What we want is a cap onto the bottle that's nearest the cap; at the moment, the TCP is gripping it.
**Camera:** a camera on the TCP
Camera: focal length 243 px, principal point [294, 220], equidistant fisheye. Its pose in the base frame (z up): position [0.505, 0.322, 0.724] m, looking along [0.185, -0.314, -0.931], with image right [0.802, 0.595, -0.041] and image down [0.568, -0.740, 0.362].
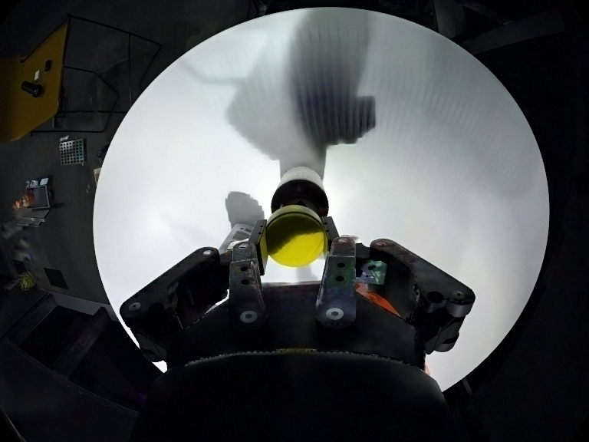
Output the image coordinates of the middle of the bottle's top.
[299, 218]

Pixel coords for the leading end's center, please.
[294, 231]

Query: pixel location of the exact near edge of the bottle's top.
[300, 198]

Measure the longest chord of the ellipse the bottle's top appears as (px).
42 px

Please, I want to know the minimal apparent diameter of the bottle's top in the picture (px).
39 px

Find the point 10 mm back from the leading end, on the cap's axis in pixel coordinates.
[294, 239]

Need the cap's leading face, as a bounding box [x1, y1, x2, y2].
[265, 205, 323, 255]

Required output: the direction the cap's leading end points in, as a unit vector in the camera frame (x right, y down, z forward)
[-0.02, -0.46, 0.89]

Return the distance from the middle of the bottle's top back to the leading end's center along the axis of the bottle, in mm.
19.1 mm

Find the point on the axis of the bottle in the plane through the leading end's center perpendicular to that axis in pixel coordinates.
[298, 228]

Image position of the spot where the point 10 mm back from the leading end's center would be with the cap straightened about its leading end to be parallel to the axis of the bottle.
[293, 238]

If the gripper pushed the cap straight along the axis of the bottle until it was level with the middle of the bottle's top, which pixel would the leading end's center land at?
[295, 221]

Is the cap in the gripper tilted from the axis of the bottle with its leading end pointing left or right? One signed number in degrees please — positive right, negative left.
-4

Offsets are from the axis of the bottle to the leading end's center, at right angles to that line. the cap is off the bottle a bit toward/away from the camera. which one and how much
away, 2.5 mm

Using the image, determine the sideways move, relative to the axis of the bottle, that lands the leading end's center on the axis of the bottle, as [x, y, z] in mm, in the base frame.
[0.8, 3.5, 0.0]

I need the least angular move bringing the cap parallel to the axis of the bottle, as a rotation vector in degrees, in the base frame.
[-3, -6, 0]

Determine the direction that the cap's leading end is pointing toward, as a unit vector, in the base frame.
[-0.11, 0.05, -0.99]

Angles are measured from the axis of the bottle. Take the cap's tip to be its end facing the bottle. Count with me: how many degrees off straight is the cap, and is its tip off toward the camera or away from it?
6 degrees, toward the camera.

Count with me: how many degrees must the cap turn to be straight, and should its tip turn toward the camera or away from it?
6 degrees, away from the camera.

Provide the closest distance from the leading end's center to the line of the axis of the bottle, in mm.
3.6 mm
